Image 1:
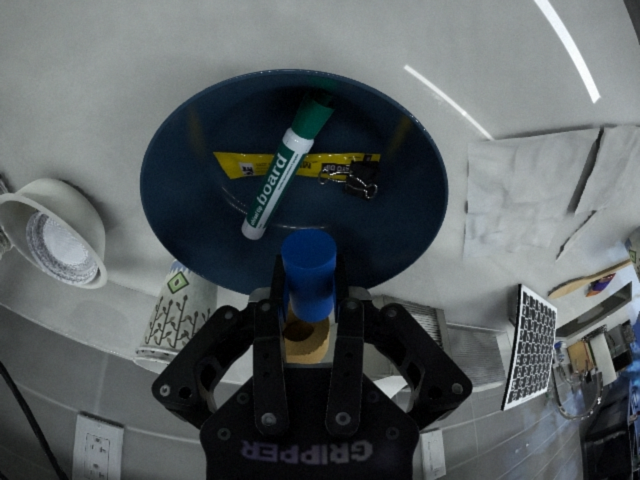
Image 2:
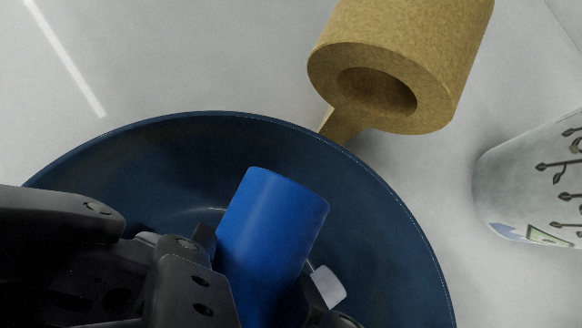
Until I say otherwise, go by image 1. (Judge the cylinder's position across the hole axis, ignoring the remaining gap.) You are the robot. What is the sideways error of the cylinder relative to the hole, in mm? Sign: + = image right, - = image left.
+14 mm
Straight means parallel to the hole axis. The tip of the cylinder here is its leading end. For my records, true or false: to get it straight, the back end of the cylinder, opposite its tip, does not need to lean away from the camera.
True
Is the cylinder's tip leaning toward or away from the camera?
It's leaning toward the camera.
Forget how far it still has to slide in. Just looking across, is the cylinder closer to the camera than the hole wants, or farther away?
closer
